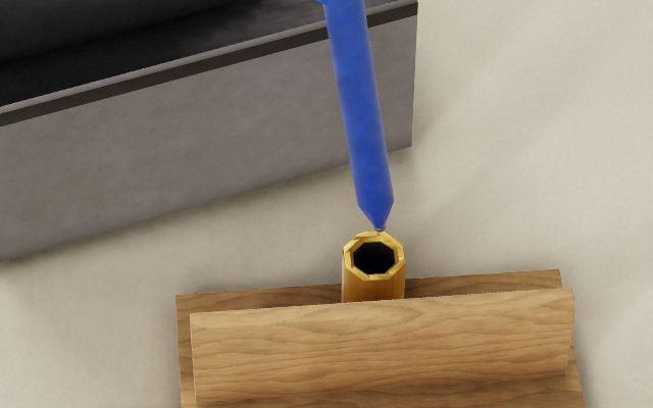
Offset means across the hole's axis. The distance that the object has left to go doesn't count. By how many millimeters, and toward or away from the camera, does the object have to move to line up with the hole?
6.7 mm toward the camera.
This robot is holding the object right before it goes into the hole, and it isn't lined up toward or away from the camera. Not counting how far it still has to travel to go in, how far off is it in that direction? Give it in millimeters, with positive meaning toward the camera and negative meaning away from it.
-6.7 mm
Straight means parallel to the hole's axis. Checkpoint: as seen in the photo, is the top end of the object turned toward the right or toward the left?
left
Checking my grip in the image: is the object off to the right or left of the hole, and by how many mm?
Right, 1.5 mm
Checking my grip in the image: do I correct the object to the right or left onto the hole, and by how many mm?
Left, 1.5 mm
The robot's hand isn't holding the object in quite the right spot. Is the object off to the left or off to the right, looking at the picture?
It's off to the right.
